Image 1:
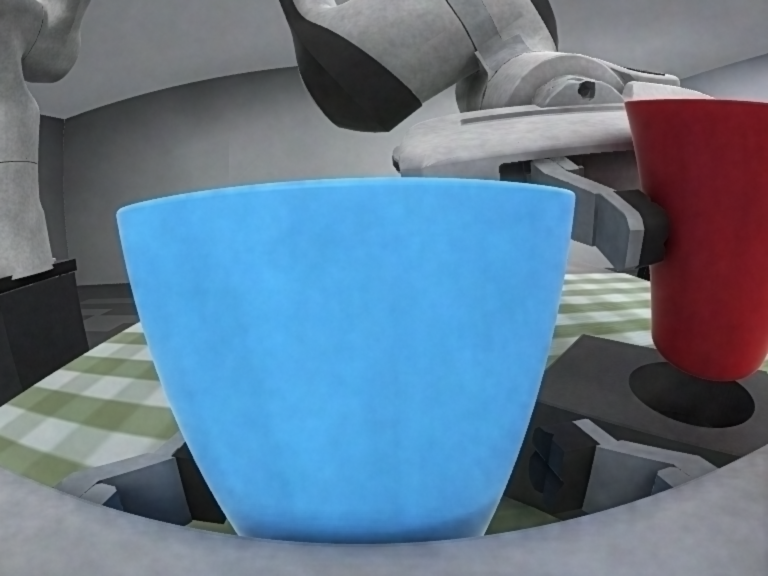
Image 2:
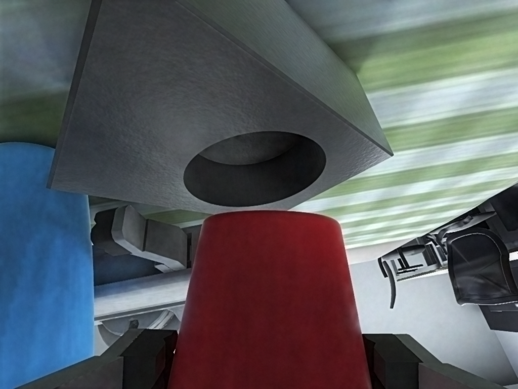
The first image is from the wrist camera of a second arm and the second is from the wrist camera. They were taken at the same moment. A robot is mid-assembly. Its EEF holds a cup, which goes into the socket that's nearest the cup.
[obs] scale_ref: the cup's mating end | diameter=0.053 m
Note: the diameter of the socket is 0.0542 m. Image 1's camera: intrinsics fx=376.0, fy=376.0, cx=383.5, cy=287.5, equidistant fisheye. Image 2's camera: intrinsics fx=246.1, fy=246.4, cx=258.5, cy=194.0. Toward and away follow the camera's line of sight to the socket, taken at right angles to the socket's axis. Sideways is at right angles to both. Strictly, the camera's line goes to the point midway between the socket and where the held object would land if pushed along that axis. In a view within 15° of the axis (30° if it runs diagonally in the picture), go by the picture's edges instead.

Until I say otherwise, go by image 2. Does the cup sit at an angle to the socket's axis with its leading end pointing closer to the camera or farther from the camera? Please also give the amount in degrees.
10° closer
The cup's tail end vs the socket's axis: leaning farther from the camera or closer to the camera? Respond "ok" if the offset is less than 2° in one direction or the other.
farther
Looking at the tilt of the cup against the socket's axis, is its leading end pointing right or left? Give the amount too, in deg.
11° right
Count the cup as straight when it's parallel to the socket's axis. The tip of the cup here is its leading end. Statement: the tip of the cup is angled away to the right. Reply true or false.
true
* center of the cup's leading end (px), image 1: (708, 342)
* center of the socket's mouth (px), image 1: (692, 390)
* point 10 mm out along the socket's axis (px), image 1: (699, 365)
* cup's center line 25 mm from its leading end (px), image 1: (720, 279)
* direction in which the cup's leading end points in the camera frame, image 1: [0.21, 0.90, 0.38]
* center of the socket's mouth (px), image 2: (256, 178)
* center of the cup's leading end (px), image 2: (270, 221)
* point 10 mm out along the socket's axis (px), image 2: (260, 201)
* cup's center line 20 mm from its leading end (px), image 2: (269, 281)
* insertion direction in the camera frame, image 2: [-0.15, -0.89, 0.43]
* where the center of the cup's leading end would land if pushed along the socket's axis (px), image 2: (262, 177)
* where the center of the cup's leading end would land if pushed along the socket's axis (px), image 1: (697, 389)
